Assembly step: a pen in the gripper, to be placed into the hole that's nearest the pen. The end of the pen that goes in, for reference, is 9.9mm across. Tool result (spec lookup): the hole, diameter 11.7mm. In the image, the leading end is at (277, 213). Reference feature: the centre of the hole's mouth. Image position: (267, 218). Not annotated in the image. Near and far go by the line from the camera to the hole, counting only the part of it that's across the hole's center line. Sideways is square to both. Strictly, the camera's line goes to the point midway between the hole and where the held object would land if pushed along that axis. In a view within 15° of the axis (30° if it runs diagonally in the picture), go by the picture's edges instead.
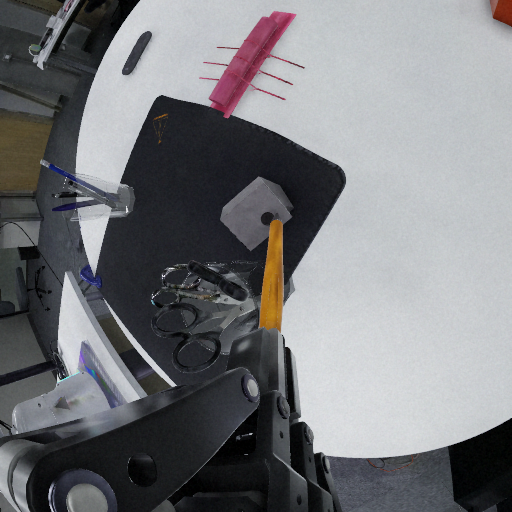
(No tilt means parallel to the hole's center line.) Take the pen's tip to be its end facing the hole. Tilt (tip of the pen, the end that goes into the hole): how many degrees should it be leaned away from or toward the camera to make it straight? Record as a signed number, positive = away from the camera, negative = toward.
9°
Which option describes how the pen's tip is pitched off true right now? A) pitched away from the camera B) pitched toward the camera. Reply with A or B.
B
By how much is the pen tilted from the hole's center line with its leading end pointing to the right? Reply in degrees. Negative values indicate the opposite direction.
14
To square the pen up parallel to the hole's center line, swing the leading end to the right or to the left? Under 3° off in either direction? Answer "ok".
left
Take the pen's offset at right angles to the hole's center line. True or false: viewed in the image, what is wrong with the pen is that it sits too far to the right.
True
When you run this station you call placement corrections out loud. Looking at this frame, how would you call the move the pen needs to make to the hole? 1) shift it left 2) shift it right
1
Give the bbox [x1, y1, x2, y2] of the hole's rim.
[260, 212, 274, 225]
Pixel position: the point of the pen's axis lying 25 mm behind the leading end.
(276, 229)
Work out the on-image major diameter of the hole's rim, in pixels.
14
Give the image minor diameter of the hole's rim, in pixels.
13
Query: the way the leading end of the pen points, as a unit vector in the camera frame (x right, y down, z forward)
[0.09, -0.61, 0.78]
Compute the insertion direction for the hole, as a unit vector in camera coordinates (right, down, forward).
[-0.07, -0.40, 0.91]
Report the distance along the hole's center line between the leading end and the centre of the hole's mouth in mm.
Can't tell exactly from this far: about 0 to 4 mm. A closer look would help.
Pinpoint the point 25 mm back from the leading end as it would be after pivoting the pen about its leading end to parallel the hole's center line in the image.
(281, 222)
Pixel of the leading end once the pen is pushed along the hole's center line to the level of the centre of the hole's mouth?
(276, 213)
